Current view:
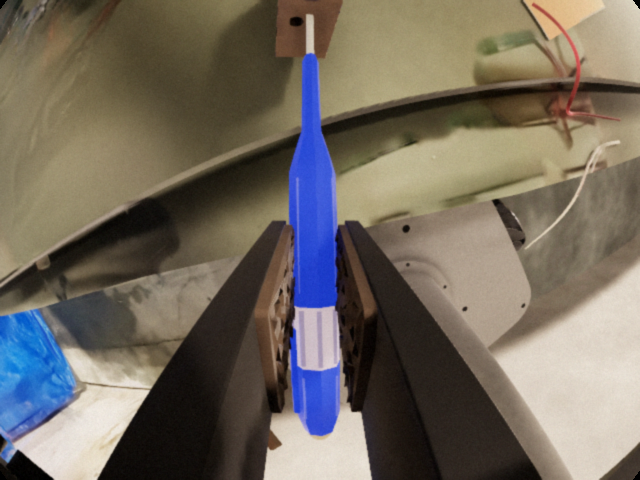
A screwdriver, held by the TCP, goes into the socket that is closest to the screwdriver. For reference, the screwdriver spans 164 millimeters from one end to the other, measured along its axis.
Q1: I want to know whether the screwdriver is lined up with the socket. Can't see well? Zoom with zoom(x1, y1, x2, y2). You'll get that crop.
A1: zoom(260, 0, 360, 100)
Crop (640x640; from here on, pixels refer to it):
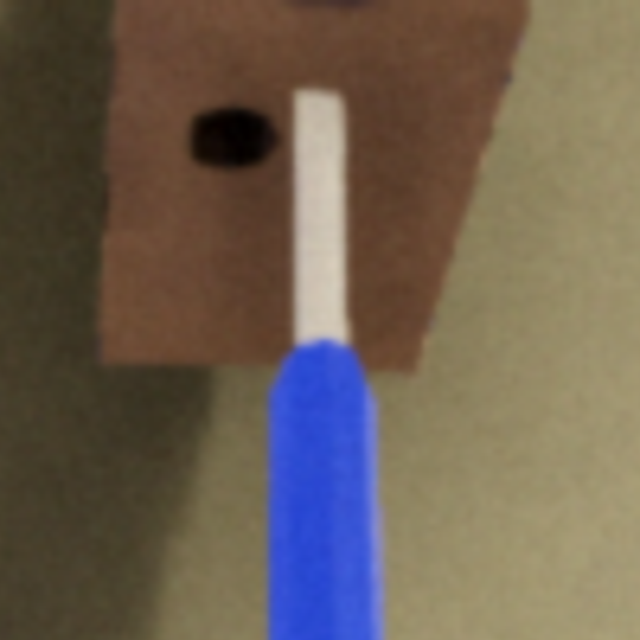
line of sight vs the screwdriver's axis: 39°
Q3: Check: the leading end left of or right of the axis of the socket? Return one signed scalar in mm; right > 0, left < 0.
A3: 6.0
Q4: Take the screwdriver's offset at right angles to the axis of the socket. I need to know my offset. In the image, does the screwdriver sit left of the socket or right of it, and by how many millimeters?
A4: Right of it, 6.0 mm
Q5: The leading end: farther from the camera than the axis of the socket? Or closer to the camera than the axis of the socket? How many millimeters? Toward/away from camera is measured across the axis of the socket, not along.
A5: 4.9 mm closer
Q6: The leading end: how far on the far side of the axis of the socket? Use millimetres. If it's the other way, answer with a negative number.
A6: -4.9
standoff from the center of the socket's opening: 0.4 mm
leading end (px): (318, 92)
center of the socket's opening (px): (230, 138)
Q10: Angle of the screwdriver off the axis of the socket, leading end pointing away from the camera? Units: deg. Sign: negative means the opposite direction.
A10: 3
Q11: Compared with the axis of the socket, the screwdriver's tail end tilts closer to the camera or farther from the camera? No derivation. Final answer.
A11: closer
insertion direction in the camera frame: [-0.03, -1.00, 0.01]
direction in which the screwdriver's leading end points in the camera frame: [-0.03, -1.00, 0.06]
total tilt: 3°
